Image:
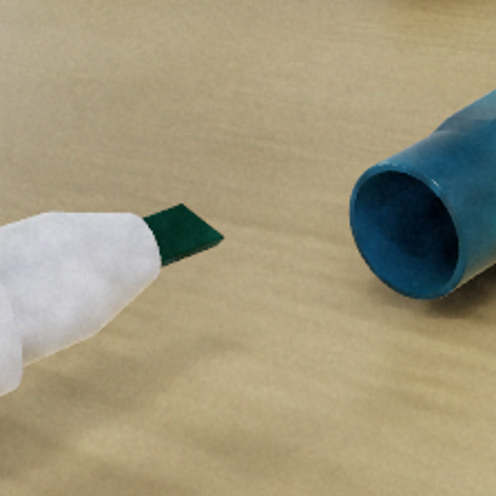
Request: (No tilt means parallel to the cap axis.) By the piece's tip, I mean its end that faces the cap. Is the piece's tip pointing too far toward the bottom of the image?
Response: Yes

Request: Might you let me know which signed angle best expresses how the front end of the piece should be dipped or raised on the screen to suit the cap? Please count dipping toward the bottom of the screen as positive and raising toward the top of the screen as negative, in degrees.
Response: -6.4°

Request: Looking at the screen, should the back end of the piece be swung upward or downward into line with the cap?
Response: downward

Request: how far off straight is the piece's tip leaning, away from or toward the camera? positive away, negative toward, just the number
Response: -12.0°

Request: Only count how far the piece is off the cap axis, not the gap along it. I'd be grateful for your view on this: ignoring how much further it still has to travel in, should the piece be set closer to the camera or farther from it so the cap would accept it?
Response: closer

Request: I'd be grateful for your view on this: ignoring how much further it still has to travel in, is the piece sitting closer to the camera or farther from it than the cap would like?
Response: farther

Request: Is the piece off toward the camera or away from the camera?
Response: away from the camera

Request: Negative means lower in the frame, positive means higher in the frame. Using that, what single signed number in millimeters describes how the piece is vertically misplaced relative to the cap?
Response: +9.3 mm

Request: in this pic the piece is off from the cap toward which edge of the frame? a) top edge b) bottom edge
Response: a
